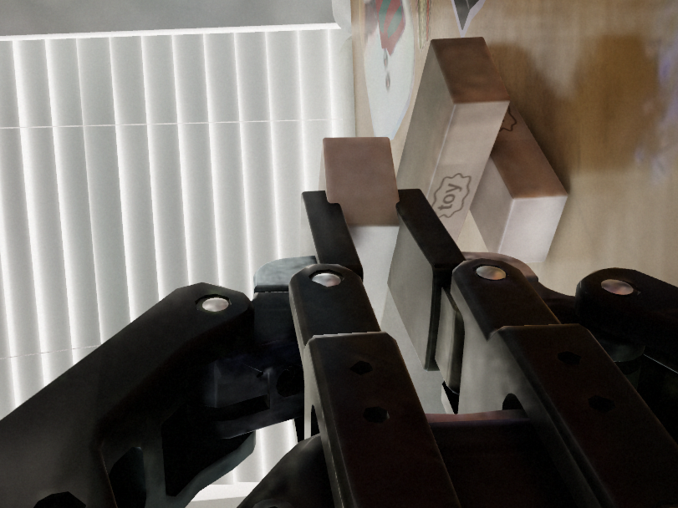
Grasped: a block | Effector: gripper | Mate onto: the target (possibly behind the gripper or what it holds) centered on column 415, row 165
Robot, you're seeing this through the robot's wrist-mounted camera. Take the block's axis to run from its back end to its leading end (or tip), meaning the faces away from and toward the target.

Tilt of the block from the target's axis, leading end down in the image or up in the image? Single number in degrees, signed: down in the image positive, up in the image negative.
+2.9

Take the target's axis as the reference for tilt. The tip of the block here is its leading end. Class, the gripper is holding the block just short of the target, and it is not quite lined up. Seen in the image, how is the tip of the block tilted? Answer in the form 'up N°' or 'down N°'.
down 2.9°

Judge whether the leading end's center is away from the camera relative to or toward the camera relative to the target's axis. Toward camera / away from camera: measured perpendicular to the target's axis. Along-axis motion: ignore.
toward

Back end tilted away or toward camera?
away

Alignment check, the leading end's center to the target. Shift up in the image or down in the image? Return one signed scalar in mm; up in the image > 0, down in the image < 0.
+29.2

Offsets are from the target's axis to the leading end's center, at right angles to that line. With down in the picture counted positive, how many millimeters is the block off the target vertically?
29.2 mm

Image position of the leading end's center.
(376, 278)

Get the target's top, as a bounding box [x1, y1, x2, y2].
[386, 36, 454, 272]

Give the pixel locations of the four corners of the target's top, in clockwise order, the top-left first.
(430, 36), (454, 103), (402, 272), (386, 210)

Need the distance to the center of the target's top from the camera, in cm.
23.8 cm

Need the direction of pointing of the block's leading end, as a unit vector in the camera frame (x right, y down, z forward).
[1.00, -0.01, 0.01]

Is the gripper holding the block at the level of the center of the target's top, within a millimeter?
no

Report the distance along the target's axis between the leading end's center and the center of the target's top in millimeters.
21.7 mm

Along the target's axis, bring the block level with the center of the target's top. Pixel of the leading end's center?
(463, 272)
